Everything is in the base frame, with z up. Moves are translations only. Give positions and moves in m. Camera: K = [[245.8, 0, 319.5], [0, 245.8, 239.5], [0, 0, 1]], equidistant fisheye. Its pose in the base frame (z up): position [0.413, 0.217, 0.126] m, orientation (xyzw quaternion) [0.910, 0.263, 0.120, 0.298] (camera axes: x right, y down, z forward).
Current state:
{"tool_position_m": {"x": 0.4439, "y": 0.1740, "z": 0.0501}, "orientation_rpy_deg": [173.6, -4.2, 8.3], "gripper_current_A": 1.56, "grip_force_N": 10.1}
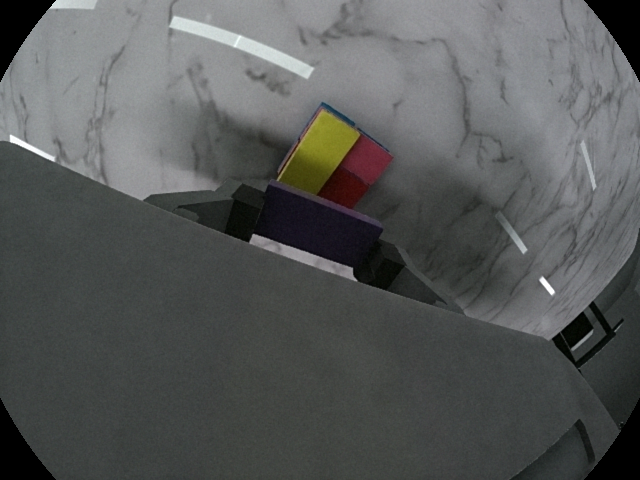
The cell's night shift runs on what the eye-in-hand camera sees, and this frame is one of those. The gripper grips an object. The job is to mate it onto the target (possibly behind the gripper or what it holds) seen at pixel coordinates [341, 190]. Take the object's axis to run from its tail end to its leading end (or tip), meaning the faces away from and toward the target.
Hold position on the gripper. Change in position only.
{"x": 0.0000, "y": 0.0000, "z": 0.0000}

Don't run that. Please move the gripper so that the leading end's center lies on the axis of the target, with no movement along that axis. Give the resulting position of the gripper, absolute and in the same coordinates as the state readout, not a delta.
{"x": 0.4581, "y": 0.1779, "z": 0.0501}
